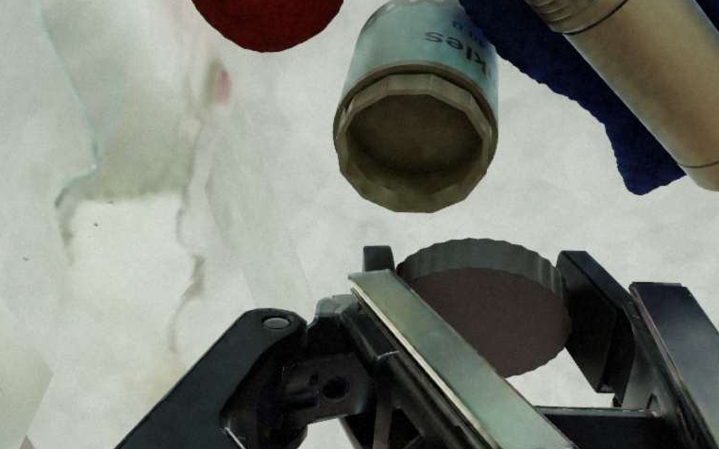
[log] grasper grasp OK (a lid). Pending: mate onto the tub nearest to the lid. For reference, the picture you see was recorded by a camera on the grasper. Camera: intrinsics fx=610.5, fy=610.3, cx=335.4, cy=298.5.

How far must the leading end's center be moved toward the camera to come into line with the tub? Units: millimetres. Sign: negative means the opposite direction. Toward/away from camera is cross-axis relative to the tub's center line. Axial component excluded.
24
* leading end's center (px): [473, 301]
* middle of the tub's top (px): [410, 157]
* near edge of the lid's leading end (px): [484, 237]
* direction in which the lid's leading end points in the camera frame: [0.16, -0.77, 0.62]
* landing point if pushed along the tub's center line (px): [476, 225]
